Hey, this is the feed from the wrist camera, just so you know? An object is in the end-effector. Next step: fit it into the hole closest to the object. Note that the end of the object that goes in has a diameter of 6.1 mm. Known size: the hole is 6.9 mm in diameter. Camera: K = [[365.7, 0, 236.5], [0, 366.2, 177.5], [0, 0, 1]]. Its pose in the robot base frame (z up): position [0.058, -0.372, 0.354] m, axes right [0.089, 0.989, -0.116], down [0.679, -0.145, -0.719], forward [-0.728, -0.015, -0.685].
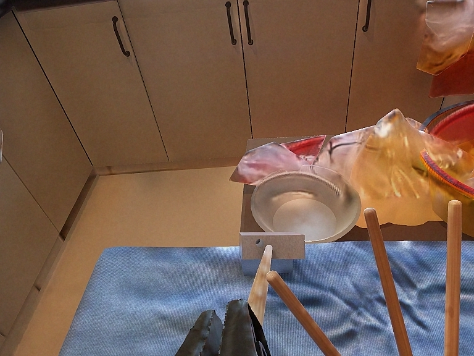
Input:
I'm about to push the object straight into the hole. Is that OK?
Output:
No. Swing the object's back end 8.6 deg right and 4.1 deg up in the image, pivoting on its leading end. Shift the object 0.7 cm left and 0.4 cm up in the image. Then guide it straight in.
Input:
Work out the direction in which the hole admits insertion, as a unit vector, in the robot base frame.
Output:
[-0.65, -0.06, -0.75]
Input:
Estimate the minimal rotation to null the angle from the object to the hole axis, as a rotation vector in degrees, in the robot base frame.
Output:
[-7, -3, 6]
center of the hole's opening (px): [259, 243]
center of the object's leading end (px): [269, 247]
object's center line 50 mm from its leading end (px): [266, 258]
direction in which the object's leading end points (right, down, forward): [0.12, 0.03, 0.99]
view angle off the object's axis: 9.0 deg
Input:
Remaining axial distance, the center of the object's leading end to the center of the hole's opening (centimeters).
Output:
Unclear when looking along the axis: about 0 to 1 cm. A side view would help.
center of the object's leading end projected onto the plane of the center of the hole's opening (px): [268, 247]
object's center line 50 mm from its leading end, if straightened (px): [277, 253]
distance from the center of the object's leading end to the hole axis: 0.8 cm
